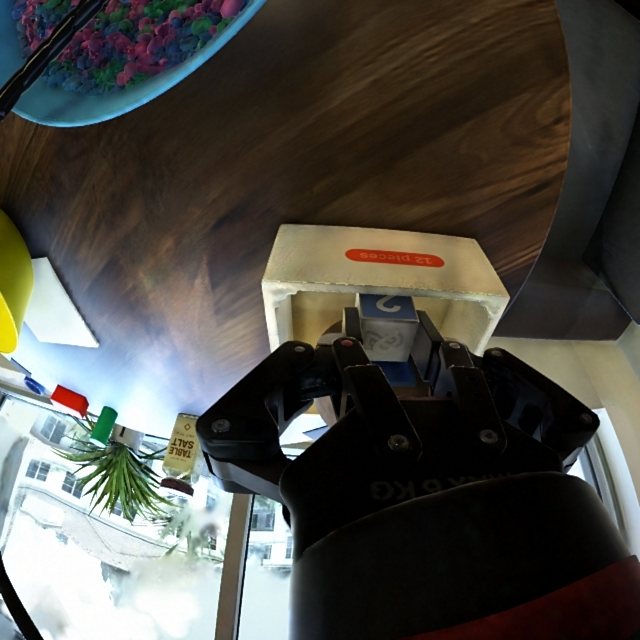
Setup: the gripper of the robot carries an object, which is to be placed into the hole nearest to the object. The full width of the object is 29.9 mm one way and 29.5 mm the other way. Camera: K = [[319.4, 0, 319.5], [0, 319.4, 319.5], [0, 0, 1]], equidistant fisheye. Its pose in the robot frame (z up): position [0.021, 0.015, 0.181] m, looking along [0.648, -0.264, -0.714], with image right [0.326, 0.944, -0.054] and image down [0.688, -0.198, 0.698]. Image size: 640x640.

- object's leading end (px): [378, 343]
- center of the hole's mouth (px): [379, 357]
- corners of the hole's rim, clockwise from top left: [350, 335], [403, 338], [411, 381], [351, 380]
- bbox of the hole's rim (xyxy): [350, 335, 411, 381]
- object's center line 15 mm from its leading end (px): [382, 323]
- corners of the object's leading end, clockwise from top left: [352, 325], [399, 327], [407, 362], [354, 360]
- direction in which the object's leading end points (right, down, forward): [-0.03, 0.77, 0.64]
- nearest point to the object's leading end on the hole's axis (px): [380, 356]
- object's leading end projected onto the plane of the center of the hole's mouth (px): [378, 344]
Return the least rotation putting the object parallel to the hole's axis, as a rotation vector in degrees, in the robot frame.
[2, 4, 1]
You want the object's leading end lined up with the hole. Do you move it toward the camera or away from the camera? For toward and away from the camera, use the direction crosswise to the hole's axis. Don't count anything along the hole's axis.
toward
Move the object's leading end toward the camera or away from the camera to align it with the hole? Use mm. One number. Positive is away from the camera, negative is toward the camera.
-9.4
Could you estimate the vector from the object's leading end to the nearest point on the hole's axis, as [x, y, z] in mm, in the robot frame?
[0.0, 0.0, 9.7]
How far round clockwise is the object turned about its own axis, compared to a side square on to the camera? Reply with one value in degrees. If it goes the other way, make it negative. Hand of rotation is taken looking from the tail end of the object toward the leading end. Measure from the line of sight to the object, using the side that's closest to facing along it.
-14
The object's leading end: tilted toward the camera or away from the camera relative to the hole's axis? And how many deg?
toward, 5°
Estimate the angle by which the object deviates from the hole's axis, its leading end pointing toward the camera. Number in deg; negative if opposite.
5
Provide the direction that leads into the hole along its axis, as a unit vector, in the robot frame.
[0.94, -0.34, 0.00]
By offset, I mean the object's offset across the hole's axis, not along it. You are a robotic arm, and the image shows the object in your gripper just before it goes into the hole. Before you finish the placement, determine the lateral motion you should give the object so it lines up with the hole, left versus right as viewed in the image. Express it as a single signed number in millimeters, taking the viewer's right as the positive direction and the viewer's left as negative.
+2.4 mm
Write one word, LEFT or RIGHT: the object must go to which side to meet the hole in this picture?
RIGHT
